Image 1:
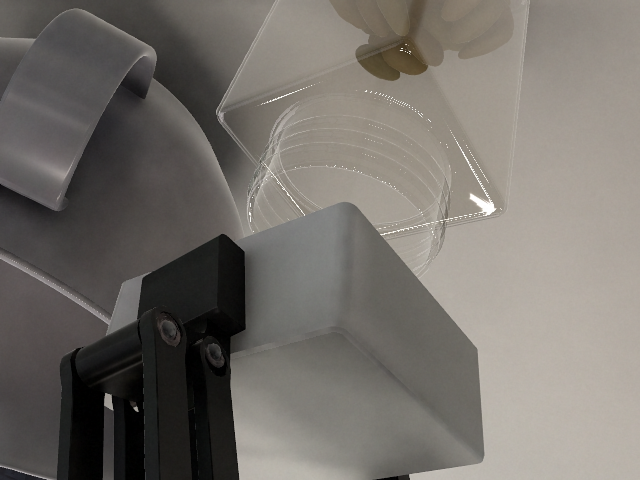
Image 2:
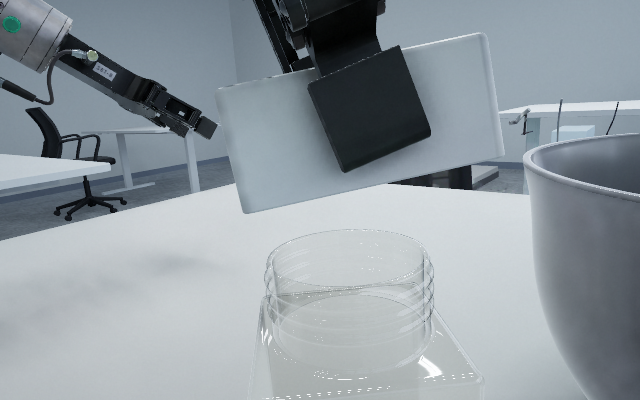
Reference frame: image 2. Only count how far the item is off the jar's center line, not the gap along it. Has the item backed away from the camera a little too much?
Yes
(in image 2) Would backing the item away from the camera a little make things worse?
Yes
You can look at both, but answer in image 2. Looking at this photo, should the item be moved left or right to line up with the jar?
It should be moved left.
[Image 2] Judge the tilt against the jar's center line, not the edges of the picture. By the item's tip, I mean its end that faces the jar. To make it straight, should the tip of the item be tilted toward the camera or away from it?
The tip should be tilted 4° away from the camera.
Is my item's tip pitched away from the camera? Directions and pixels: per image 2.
No.
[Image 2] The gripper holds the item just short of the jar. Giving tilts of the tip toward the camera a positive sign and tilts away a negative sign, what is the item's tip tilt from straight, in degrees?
+4°
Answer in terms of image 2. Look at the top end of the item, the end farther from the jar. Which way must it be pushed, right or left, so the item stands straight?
Right
